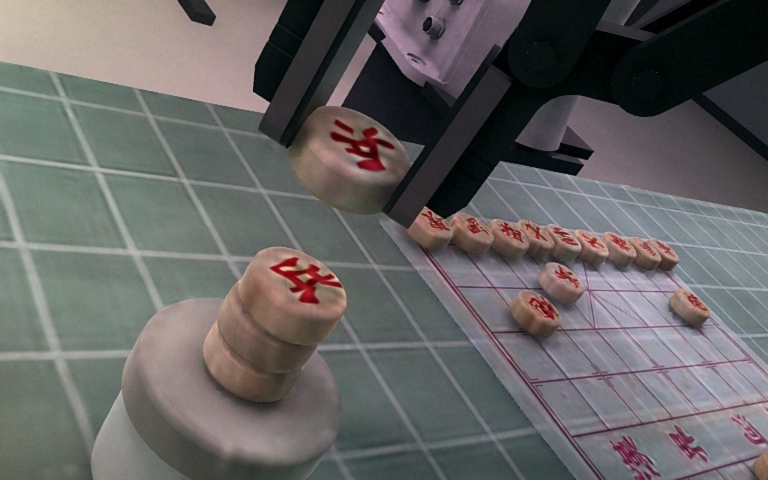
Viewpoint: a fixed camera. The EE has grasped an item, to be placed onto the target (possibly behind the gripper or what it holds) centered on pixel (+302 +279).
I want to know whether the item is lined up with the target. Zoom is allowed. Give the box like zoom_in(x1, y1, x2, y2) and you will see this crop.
zoom_in(150, 130, 470, 450)
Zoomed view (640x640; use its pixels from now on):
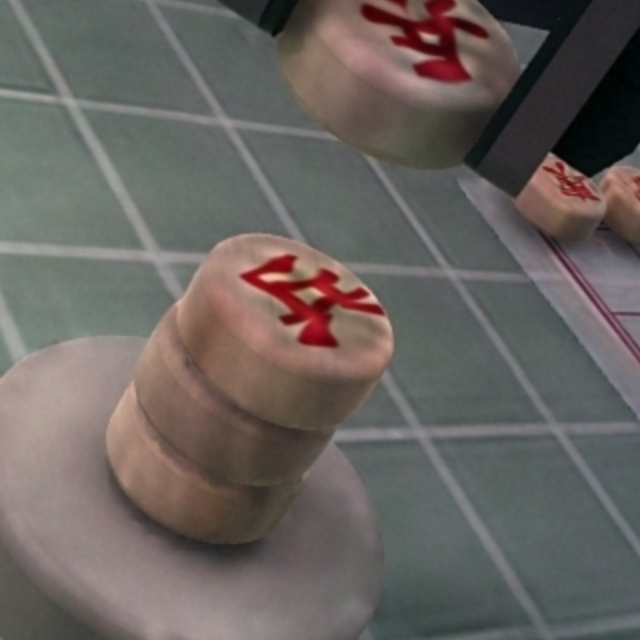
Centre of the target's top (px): (305, 298)
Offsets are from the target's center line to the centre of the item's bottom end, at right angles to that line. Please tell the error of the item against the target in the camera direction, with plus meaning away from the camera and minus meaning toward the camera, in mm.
-4.7 mm
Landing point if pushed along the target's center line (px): (257, 295)
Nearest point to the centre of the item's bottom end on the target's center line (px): (427, 101)
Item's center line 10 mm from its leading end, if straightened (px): (424, 18)
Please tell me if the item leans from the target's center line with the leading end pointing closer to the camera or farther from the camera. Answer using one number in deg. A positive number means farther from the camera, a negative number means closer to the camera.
8
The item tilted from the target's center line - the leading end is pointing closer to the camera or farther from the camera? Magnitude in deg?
Farther, 8°
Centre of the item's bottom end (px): (379, 93)
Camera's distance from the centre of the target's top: 19.9 cm
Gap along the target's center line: 30.0 mm
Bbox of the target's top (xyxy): [208, 229, 397, 374]
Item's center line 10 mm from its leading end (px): (420, 23)
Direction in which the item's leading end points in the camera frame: [-0.46, 0.68, 0.57]
